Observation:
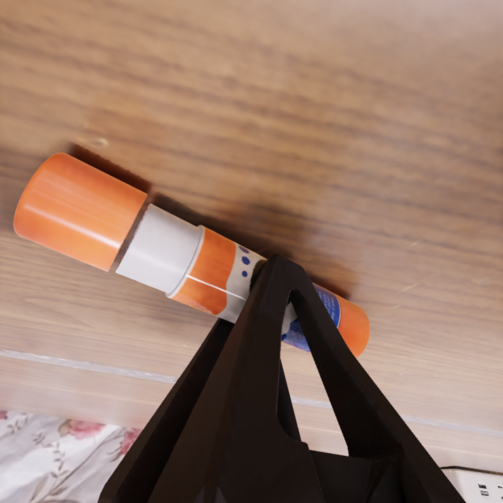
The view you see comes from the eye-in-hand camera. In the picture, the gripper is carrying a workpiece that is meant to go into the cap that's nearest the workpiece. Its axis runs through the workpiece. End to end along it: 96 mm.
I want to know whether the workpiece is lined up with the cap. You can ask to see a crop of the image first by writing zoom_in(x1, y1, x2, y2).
zoom_in(90, 110, 350, 370)
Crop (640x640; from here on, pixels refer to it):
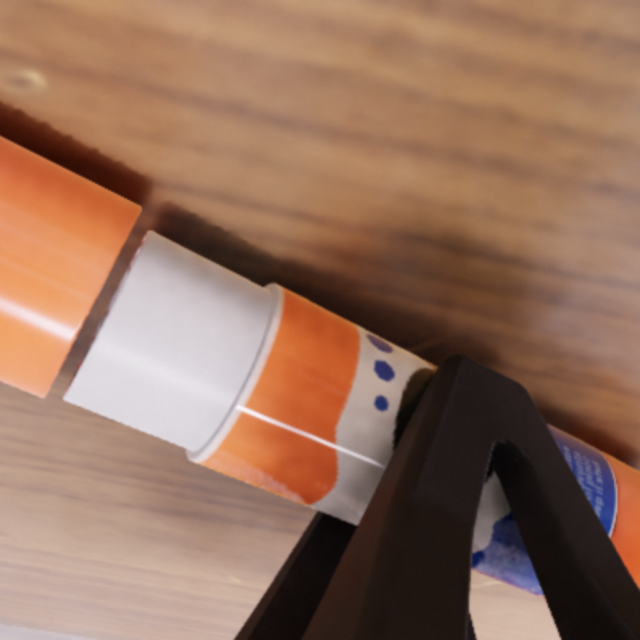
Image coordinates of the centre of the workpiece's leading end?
(106, 312)
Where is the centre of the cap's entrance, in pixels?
(94, 301)
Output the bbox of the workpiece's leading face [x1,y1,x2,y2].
[62, 229, 148, 399]
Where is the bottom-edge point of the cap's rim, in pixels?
(48, 391)
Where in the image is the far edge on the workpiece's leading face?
(104, 312)
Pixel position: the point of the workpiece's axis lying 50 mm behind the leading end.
(420, 454)
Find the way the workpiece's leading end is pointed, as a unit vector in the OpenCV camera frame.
[-0.82, -0.42, -0.38]
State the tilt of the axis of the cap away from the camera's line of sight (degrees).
90°
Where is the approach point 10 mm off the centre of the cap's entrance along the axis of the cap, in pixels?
(168, 334)
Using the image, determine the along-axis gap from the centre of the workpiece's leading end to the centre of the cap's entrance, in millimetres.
1.9 mm
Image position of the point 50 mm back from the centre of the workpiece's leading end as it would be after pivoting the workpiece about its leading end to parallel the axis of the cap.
(420, 454)
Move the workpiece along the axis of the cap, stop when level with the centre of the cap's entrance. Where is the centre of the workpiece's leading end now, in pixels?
(91, 306)
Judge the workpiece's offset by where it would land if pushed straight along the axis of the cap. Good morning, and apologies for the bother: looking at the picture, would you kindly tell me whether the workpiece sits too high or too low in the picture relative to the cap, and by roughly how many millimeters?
Too low, by 0.7 mm
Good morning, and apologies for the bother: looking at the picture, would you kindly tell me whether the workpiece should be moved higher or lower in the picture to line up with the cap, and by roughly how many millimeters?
Higher, by 0.7 mm
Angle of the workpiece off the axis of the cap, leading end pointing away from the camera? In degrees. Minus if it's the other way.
0
